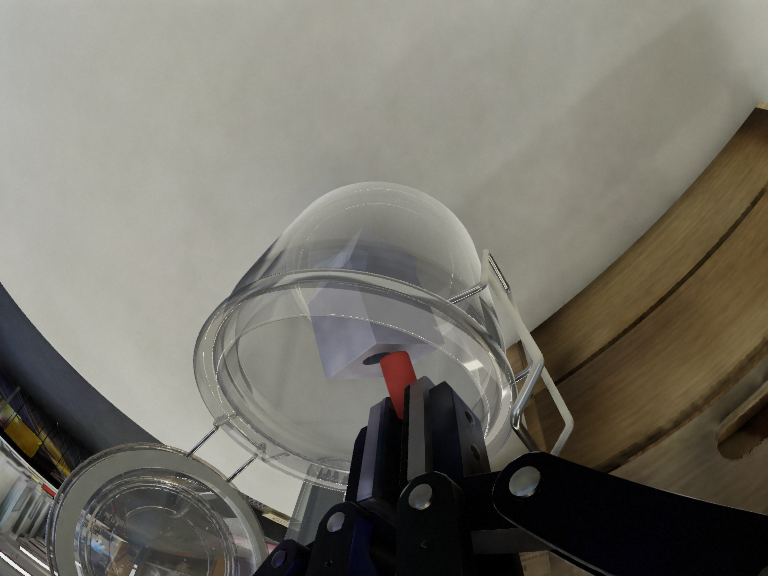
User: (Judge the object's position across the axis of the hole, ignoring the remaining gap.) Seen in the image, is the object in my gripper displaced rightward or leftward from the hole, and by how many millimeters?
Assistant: Rightward, 5.1 mm
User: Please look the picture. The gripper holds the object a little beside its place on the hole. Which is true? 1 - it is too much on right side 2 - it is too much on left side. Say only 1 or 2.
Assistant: 1
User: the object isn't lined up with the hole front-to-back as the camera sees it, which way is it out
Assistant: forward, toward the camera
